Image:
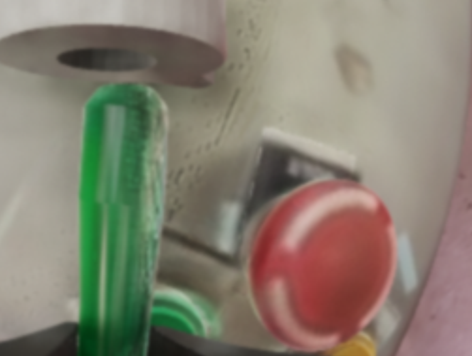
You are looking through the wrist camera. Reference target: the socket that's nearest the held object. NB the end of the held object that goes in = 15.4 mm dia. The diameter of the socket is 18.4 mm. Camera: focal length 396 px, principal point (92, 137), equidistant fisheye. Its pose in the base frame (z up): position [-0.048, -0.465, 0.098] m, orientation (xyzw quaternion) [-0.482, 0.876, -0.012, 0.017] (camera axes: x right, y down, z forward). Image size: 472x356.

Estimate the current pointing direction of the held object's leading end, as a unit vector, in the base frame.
[0.82, -0.57, 0.00]
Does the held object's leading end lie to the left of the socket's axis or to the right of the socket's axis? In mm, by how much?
right, 3.8 mm
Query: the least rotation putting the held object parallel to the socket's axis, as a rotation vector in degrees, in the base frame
[0, 0, 0]
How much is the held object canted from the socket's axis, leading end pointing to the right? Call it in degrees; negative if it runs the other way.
0
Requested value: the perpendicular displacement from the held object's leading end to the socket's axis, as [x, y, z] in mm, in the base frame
[2.1, 3.1, -1.1]
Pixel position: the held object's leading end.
(126, 85)
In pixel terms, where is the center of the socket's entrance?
(106, 61)
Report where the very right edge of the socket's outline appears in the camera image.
(157, 63)
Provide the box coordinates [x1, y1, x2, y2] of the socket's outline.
[56, 48, 156, 71]
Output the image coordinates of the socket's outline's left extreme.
(56, 59)
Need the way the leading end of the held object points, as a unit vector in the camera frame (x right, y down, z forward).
[0.05, -1.00, 0.03]
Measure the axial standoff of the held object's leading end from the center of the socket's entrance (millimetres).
4.6 mm
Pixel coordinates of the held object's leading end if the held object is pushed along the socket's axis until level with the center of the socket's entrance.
(127, 60)
